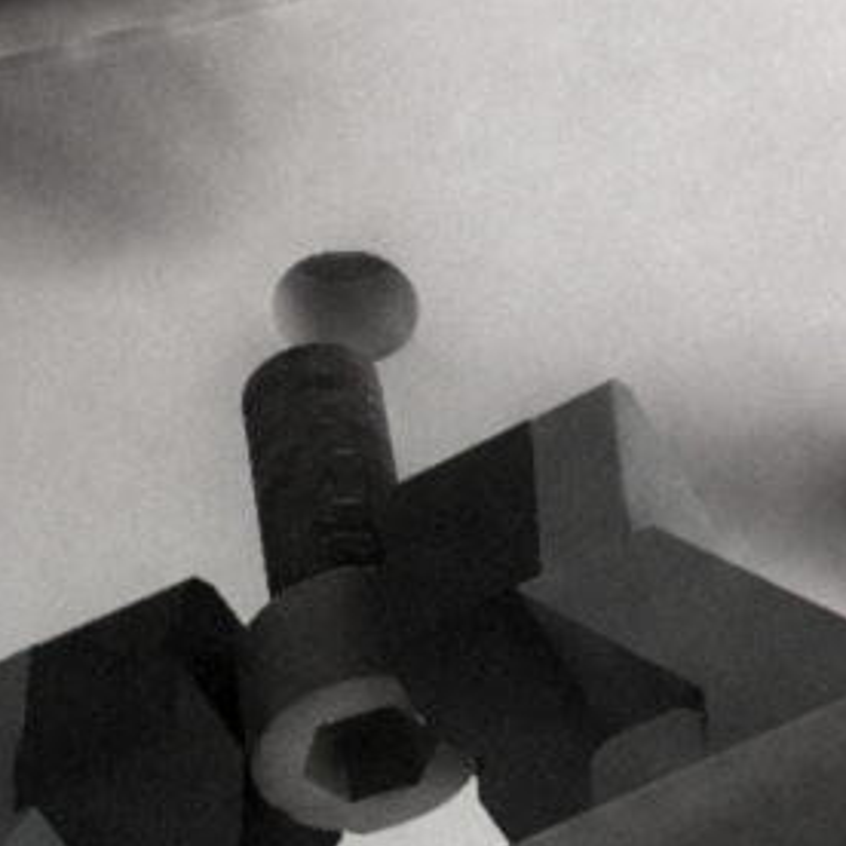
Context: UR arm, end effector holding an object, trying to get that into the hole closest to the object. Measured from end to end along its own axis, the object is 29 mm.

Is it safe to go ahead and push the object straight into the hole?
No. Tilt the object's back end 6 degrees to the left and 5 degrees nearer to the camera, pivoting on its leading end. Move the object 2.0 mm to the right and 3.7 mm further from the camera. Then push it straight in.
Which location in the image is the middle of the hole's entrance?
[343, 310]
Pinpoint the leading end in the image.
[310, 391]
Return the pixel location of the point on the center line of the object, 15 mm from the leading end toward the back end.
[340, 575]
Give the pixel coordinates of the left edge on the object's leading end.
[240, 397]
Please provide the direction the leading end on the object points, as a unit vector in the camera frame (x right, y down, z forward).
[-0.21, -0.68, 0.70]
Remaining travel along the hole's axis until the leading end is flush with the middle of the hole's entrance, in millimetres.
12.8 mm
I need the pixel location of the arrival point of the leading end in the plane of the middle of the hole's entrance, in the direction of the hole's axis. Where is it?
[309, 261]
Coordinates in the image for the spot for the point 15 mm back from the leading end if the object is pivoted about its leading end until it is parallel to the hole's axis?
[312, 559]
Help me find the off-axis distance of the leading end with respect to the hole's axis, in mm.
4.3
